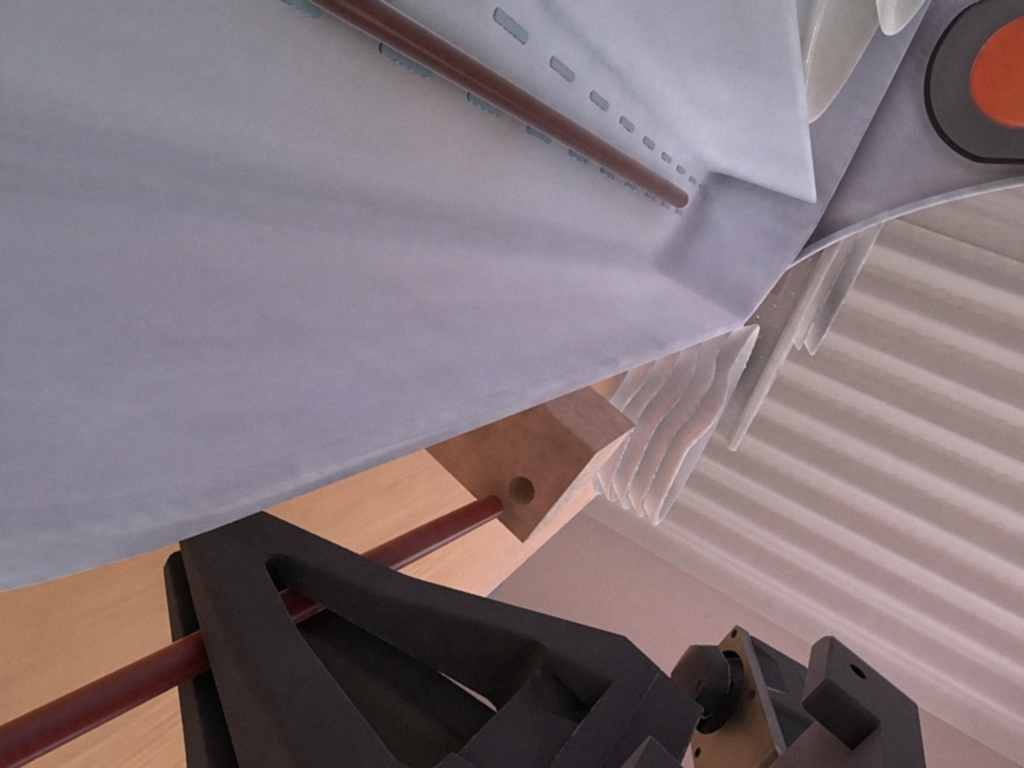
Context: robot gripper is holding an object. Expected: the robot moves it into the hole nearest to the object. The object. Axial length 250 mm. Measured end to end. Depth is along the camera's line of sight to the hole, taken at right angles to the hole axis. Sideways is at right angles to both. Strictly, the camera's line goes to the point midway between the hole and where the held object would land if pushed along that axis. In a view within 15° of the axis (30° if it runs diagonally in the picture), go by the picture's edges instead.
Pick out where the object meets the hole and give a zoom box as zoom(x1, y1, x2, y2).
zoom(440, 440, 580, 580)
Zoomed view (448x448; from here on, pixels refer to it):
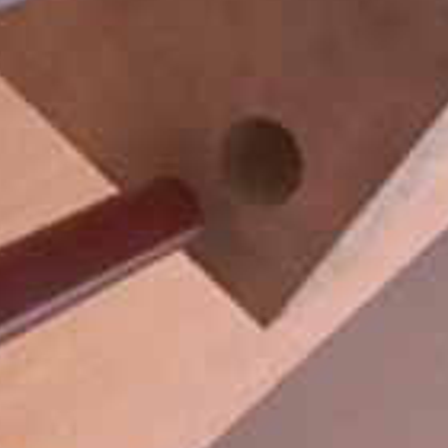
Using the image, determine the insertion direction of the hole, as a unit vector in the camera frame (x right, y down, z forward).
[0.43, -0.13, 0.89]
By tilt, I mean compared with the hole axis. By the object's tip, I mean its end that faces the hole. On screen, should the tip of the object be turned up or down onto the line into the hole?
up
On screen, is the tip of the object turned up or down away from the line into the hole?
down
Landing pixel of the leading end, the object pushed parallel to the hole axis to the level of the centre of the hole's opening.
(181, 203)
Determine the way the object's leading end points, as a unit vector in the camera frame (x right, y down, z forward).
[0.46, -0.08, 0.89]
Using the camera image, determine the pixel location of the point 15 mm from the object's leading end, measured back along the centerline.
(77, 256)
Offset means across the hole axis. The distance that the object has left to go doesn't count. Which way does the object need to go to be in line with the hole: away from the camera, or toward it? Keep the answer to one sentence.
It needs to go toward the camera.
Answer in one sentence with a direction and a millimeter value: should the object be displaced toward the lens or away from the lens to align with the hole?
It should be displaced 8.9 mm toward the lens.
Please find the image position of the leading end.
(168, 211)
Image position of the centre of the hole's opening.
(260, 162)
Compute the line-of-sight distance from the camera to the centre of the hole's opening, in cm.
18.2 cm
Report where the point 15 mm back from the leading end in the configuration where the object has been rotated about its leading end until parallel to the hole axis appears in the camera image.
(82, 266)
